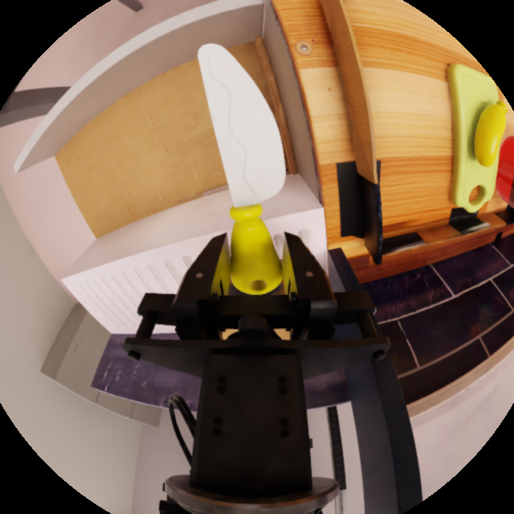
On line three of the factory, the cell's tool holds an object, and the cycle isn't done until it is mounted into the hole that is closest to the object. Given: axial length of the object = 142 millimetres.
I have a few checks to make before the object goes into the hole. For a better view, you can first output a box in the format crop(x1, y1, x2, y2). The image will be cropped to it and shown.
crop(130, 50, 410, 330)
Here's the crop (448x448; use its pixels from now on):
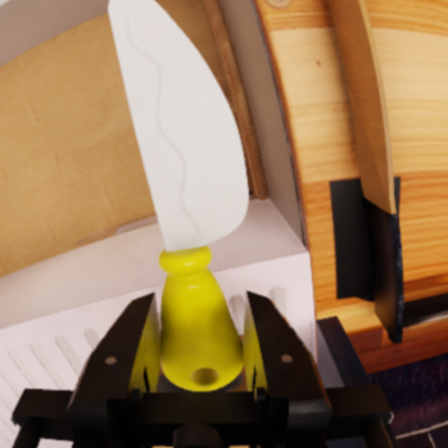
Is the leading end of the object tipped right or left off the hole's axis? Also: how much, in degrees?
right, 4°
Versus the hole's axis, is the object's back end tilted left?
yes
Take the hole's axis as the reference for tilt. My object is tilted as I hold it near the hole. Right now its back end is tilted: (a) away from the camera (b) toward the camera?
a
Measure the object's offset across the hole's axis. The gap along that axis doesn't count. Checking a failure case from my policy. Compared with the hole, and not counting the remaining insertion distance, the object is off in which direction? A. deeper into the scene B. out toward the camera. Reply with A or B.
B
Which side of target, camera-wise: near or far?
Near.
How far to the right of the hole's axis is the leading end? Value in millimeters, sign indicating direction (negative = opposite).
3.2
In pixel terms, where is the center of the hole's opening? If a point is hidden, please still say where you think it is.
(198, 380)
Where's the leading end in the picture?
(206, 386)
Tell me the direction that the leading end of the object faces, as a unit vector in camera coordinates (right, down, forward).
[0.11, 0.81, 0.58]
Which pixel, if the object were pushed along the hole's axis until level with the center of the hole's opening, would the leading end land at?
(206, 390)
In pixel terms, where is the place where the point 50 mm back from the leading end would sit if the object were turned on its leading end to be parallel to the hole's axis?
(200, 278)
